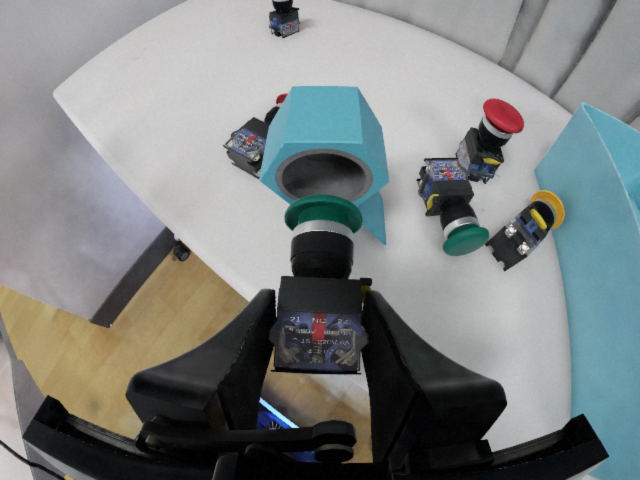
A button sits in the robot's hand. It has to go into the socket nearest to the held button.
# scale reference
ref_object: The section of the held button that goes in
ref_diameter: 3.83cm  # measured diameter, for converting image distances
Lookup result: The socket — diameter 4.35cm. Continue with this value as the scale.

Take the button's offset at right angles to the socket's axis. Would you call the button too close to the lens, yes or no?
No

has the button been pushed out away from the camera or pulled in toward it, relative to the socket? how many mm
pushed out away from the camera, 3 mm

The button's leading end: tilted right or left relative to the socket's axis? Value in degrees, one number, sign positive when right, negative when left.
1

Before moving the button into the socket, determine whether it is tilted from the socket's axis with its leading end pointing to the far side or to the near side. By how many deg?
Far side, 1 degree

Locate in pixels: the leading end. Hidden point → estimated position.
(323, 212)

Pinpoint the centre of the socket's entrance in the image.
(323, 181)

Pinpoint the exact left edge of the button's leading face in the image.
(288, 210)

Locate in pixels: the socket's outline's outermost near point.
(324, 153)

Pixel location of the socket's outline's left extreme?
(281, 180)

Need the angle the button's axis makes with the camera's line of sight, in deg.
59 degrees

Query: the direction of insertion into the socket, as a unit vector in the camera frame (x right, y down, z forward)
[0.03, -0.91, 0.41]

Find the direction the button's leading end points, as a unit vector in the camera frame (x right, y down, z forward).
[0.05, -0.90, 0.43]

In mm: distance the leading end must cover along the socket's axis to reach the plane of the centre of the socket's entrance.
16 mm

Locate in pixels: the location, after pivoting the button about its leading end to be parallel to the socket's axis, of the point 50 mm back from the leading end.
(321, 313)

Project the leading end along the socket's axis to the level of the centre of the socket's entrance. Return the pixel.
(324, 185)

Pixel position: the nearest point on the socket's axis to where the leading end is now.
(323, 208)

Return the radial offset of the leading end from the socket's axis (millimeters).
3 mm

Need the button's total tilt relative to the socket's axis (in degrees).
2 degrees
